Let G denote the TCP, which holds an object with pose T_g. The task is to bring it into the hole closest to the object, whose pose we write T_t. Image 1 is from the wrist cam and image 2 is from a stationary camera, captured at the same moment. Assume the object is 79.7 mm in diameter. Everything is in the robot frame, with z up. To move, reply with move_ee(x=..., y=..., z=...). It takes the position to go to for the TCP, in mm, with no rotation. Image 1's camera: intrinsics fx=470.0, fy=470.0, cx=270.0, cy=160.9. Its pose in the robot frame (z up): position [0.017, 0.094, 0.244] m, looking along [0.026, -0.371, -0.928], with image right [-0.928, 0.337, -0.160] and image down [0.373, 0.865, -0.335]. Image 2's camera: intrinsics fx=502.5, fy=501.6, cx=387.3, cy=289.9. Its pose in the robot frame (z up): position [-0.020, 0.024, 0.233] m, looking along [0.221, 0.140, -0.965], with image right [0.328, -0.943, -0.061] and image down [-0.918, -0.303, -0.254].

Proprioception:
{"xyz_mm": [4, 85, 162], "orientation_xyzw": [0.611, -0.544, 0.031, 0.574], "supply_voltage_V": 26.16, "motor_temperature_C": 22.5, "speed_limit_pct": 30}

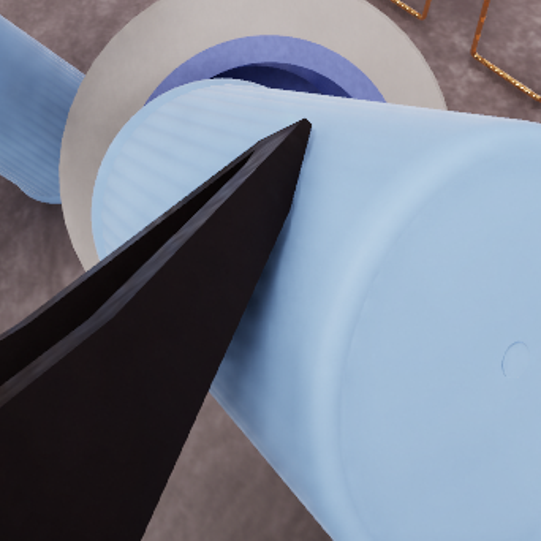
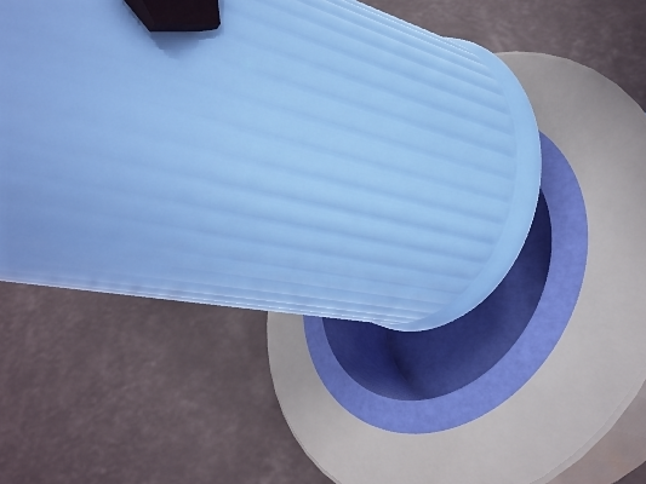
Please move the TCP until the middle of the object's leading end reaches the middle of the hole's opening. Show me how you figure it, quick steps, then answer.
Now at [4, 85, 162]
Move by [-15, -7, -15]
x: 4 - 15 = -11
y: 85 - 7 = 78
z: 162 - 15 = 147
Answer: move_ee(x=-11, y=78, z=147)
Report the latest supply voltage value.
26.16 V
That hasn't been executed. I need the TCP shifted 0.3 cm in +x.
move_ee(x=7, y=85, z=162)
